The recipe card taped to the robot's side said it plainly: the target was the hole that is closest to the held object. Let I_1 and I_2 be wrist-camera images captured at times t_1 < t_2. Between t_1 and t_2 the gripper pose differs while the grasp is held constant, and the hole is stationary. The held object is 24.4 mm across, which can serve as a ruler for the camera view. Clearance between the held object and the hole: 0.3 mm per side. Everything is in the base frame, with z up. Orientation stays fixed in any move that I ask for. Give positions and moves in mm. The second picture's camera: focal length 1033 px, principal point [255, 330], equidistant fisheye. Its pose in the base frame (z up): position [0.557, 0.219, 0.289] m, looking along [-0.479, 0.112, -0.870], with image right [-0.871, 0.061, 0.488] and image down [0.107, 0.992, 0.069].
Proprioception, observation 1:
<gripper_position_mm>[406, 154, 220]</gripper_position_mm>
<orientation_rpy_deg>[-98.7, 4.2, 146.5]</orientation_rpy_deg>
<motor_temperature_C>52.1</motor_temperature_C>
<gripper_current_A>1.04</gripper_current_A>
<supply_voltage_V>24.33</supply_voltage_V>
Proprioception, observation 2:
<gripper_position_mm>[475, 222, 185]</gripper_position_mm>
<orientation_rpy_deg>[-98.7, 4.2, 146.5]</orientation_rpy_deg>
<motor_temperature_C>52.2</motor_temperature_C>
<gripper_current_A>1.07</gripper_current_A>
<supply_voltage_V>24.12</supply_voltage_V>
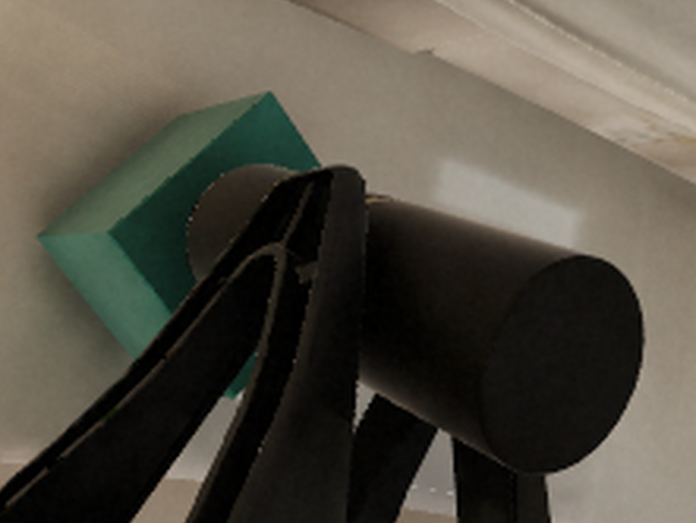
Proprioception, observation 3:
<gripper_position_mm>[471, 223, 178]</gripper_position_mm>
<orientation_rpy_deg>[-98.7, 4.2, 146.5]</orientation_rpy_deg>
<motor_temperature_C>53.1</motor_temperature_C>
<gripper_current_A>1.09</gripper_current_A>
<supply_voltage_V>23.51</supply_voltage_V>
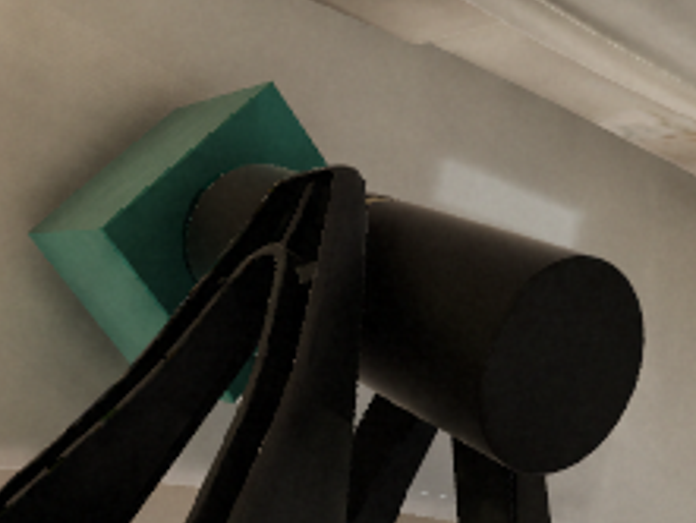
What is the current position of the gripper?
[471, 223, 178]

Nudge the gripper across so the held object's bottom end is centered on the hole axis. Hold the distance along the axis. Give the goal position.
[469, 224, 178]

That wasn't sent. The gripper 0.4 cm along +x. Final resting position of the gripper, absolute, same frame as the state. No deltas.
[475, 223, 178]

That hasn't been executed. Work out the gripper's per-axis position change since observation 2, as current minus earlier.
[-4, 1, -7]
